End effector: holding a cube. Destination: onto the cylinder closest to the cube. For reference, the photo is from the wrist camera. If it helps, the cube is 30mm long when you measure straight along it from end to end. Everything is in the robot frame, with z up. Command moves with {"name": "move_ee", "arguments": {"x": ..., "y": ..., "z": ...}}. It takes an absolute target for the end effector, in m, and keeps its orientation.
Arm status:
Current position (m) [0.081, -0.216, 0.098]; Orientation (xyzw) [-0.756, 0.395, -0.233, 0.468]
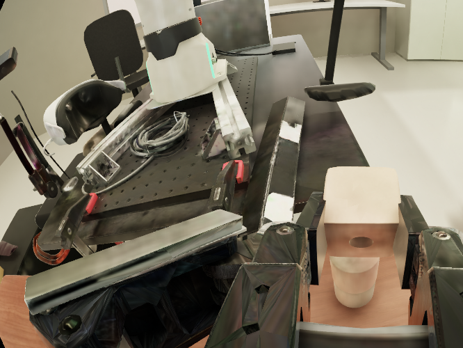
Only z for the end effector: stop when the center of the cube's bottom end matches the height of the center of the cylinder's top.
{"name": "move_ee", "arguments": {"x": 0.081, "y": -0.216, "z": 0.073}}

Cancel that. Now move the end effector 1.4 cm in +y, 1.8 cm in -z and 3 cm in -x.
{"name": "move_ee", "arguments": {"x": 0.051, "y": -0.202, "z": 0.080}}
